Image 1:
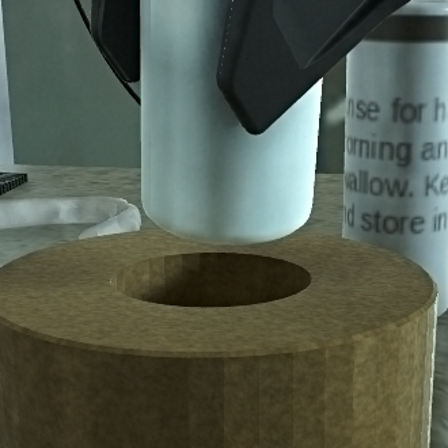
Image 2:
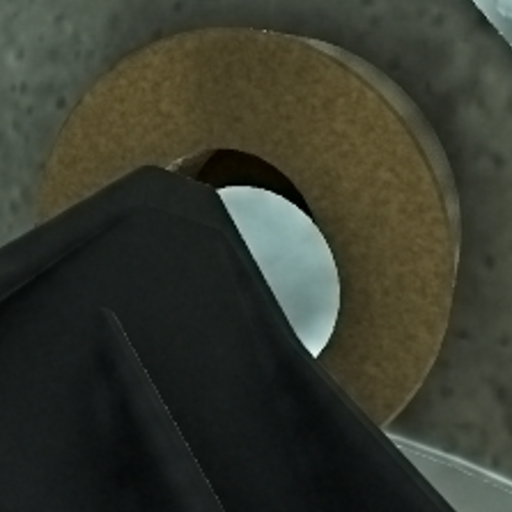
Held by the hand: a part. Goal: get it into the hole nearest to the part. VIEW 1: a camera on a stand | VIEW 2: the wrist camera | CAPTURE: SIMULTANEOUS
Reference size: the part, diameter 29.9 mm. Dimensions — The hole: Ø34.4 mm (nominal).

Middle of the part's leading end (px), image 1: [226, 213]
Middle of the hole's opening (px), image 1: [211, 277]
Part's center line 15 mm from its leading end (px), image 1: [229, 132]
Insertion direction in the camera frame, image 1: [-0.01, 0.94, 0.35]
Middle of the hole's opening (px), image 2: [223, 246]
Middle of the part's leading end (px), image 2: [256, 275]
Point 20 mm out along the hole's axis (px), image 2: [182, 274]
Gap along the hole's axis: 9 mm
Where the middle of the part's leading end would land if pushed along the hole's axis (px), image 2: [271, 261]
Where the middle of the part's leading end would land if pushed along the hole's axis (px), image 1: [227, 264]
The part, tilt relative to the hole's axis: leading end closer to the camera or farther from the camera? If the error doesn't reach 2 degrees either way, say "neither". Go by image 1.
Farther
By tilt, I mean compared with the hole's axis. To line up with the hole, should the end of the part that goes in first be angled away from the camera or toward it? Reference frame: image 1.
toward
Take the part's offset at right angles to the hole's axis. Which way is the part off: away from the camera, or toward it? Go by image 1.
away
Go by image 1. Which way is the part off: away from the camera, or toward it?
away
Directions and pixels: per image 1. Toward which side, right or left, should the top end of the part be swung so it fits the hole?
left
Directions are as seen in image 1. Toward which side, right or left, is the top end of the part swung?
right
